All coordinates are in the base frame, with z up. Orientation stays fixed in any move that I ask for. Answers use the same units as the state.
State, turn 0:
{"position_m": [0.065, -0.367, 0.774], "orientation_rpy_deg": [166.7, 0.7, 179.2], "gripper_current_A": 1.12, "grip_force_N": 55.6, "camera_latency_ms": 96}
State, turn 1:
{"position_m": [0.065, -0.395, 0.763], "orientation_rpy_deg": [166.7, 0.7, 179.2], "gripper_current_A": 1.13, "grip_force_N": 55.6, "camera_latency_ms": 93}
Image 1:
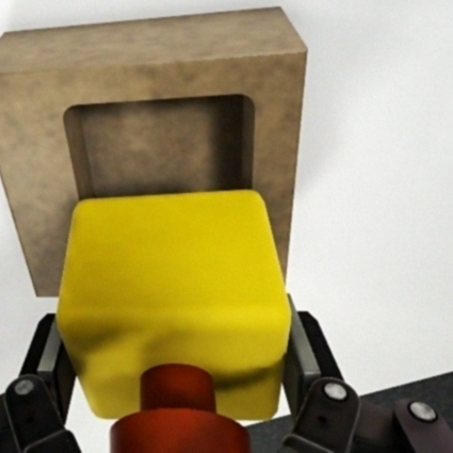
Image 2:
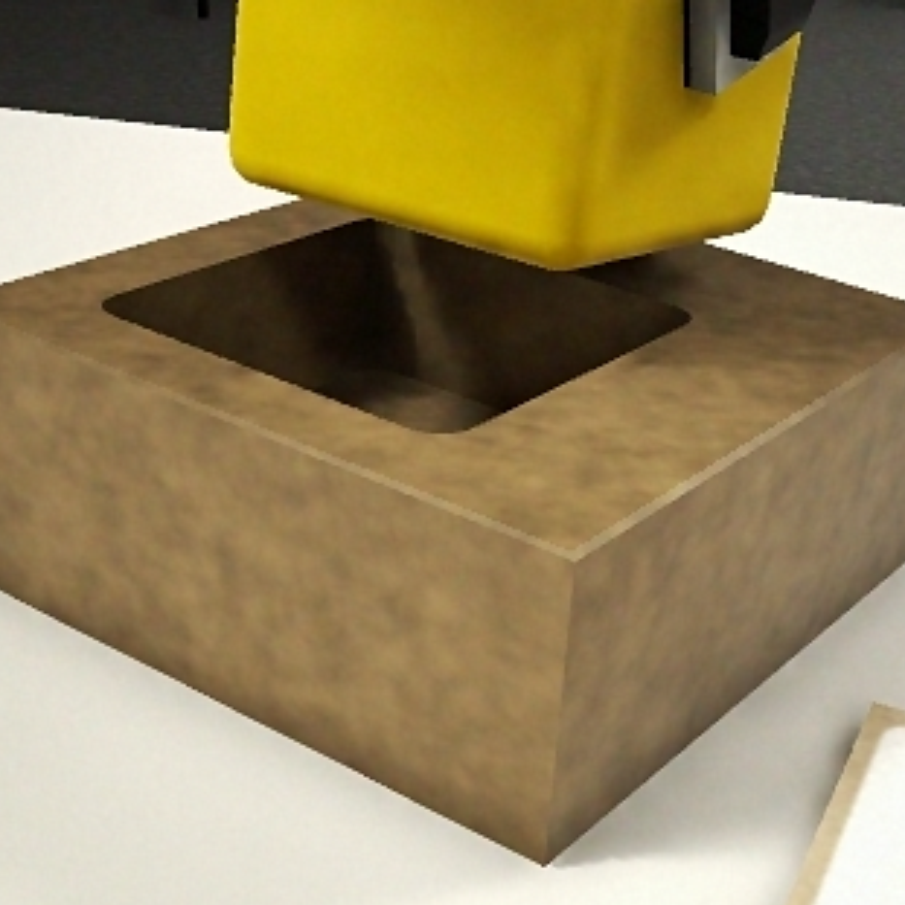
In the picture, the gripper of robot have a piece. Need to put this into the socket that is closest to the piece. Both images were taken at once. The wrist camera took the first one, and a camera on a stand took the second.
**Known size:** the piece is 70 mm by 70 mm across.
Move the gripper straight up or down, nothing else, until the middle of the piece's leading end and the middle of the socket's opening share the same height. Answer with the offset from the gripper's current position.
[0.000, 0.000, -0.010]
